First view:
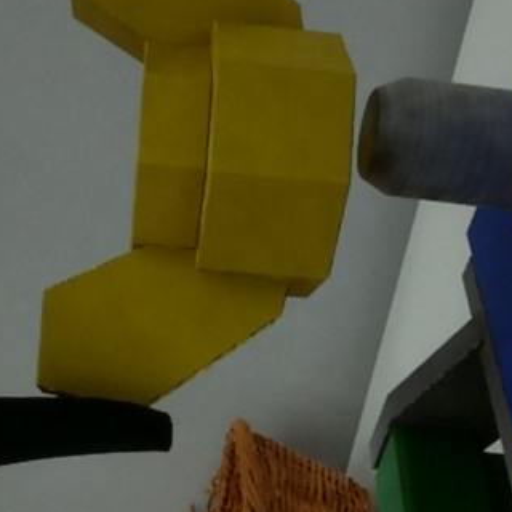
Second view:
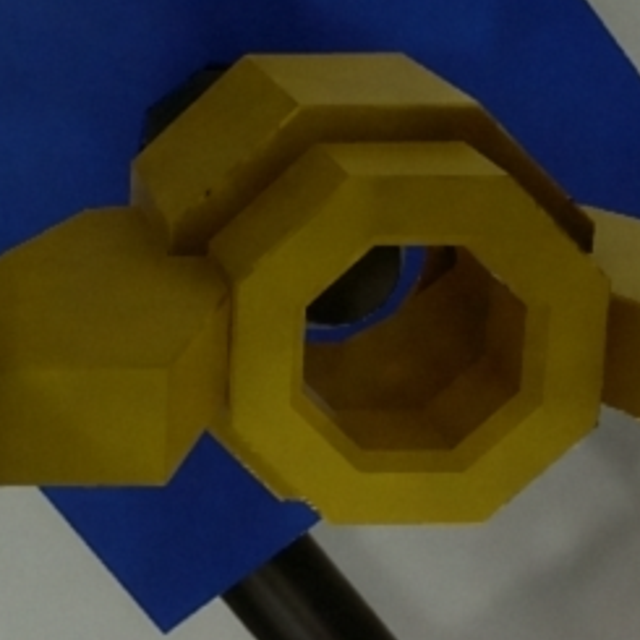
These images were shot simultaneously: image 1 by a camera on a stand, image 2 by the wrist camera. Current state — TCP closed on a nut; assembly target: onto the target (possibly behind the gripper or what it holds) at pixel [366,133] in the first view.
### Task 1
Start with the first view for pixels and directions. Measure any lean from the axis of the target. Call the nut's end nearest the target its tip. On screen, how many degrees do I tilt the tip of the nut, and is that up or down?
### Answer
2°, down
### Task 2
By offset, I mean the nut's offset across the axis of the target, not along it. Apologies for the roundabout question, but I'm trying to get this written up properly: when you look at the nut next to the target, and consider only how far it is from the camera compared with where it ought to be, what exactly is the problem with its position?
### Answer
It's too far from the camera
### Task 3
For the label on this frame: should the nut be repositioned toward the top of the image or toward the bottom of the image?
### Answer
Top
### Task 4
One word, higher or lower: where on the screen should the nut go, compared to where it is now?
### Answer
higher
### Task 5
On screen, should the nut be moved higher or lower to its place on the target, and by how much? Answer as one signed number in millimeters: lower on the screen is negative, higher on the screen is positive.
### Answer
+5.7 mm
